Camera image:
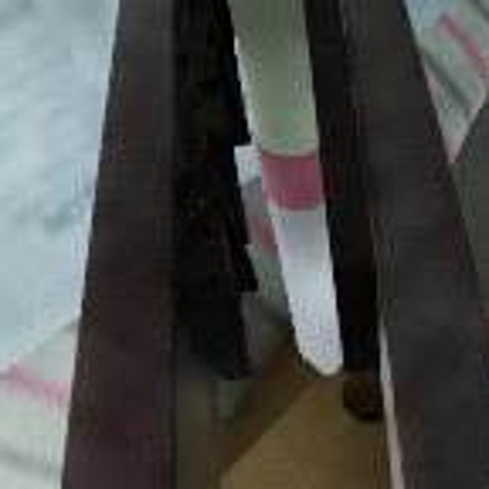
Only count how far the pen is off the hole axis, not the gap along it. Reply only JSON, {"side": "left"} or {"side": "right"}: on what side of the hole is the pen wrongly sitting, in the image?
{"side": "left"}

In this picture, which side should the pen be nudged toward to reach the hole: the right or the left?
It should be nudged toward the right.

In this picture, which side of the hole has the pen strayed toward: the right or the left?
It has strayed toward the left.

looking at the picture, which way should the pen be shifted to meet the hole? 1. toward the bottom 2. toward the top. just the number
1

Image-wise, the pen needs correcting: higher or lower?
Lower

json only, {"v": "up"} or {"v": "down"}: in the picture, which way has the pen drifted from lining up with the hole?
{"v": "up"}

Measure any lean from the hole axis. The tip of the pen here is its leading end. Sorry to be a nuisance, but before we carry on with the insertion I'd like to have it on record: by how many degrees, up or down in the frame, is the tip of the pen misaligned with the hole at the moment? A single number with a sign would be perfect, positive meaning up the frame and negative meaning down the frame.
-7°

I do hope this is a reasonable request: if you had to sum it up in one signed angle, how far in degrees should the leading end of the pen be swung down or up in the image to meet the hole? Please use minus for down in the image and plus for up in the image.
+7°
